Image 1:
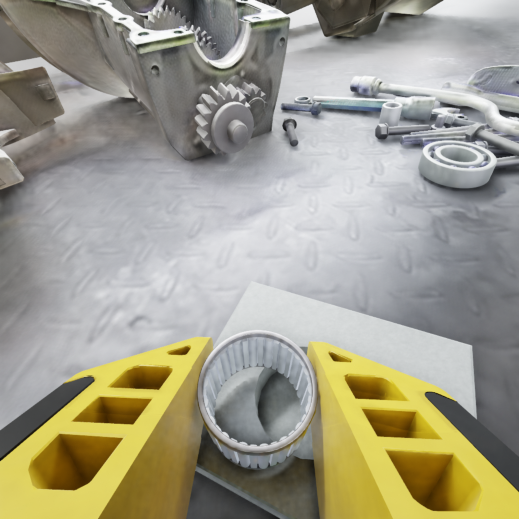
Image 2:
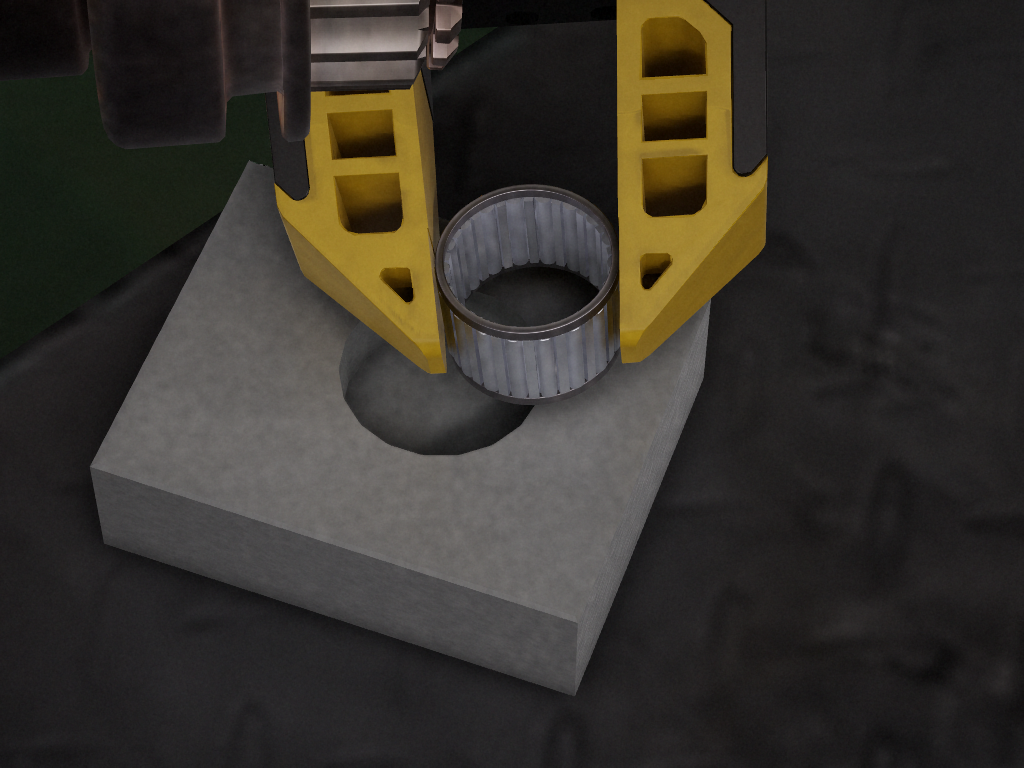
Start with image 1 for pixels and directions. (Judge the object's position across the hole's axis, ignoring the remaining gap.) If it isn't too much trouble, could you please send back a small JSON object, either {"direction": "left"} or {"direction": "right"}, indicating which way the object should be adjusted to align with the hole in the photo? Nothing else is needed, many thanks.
{"direction": "right"}
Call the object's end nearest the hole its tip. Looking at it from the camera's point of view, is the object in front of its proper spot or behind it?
front
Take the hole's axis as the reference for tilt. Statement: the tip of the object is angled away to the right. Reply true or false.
false
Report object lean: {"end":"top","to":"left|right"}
{"end":"top","to":"right"}
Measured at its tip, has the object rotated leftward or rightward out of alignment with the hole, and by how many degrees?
Leftward, 4°
